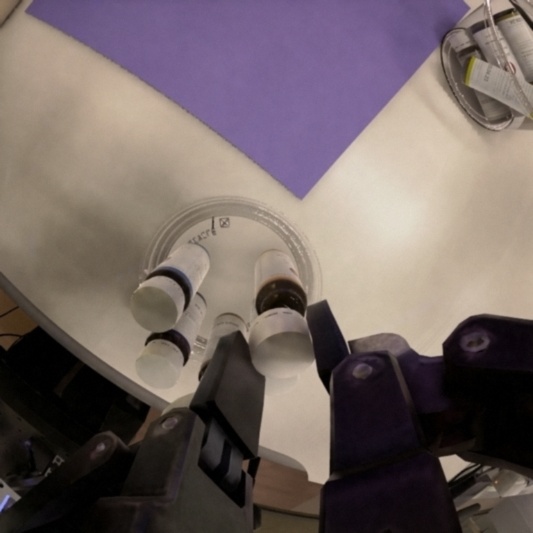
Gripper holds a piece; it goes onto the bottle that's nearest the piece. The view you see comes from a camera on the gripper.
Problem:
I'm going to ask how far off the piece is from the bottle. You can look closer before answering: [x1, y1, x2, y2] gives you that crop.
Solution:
[220, 240, 350, 370]
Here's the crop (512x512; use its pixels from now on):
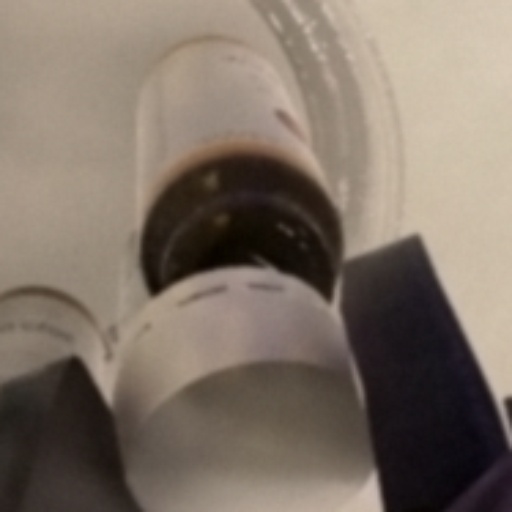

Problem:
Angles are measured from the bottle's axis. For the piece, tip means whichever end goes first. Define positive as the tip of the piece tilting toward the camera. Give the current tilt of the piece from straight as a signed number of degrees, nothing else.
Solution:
9

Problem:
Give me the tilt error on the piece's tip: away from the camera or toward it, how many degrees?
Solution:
Toward the camera, 9°

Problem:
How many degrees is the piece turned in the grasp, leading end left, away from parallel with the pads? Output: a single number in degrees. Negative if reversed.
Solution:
5

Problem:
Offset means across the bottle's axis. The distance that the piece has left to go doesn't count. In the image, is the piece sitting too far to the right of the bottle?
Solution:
No

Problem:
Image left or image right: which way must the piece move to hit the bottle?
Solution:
Image right

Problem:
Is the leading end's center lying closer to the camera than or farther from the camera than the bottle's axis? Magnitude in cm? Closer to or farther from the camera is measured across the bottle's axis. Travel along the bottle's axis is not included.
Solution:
Closer, 0.27 cm

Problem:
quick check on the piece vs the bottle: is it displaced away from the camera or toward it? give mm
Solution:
toward the camera, 2.7 mm
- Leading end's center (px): (230, 360)
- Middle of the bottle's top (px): (250, 290)
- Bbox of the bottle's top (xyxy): [164, 211, 334, 364]
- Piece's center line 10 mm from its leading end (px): (249, 434)
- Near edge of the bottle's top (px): (236, 212)
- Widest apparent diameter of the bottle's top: 171 px
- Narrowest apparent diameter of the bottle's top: 150 px
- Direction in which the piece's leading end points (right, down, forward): [-0.13, -0.42, 0.90]
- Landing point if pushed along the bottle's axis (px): (217, 273)
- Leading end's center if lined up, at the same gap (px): (268, 379)
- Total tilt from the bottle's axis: 10 degrees
